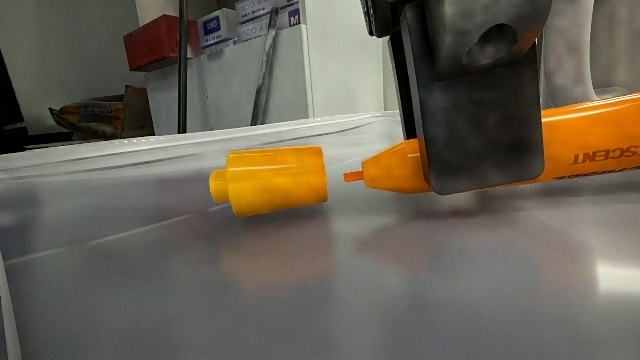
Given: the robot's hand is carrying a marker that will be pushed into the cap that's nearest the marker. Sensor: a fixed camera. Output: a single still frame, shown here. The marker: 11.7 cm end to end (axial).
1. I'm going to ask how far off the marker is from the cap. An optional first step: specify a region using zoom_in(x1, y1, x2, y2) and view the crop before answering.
zoom_in(300, 130, 440, 270)
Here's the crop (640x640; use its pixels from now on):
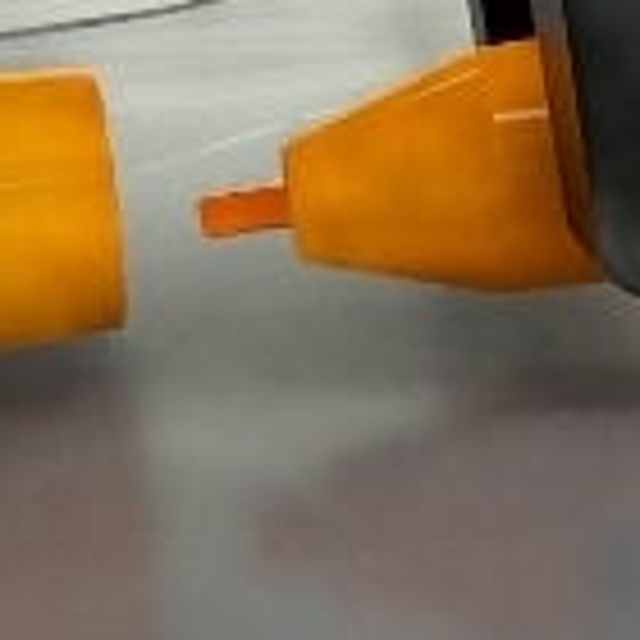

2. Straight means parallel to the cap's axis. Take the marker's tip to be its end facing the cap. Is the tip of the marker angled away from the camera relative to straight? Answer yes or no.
yes

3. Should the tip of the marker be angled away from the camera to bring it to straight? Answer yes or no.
no

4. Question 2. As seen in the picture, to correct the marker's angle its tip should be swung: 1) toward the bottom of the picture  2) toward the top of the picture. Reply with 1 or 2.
2

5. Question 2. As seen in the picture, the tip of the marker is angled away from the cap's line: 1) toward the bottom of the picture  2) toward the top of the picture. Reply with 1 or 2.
1

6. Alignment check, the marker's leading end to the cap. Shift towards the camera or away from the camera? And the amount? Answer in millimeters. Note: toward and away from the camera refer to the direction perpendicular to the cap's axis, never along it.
Unclear from this view: somewhere between 0.0 mm and 16.0 mm away. I'd look again from closer, or from another side.

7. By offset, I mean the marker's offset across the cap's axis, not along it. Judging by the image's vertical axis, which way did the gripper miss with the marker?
Down
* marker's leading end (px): (202, 217)
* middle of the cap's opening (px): (108, 198)
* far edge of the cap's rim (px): (100, 200)
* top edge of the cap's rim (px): (94, 87)
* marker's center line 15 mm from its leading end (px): (466, 176)
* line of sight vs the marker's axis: 85.8°
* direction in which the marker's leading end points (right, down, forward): [-0.98, 0.15, 0.15]
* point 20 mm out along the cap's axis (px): (427, 159)
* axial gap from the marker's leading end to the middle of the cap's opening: 4.9 mm
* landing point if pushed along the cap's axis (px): (117, 228)
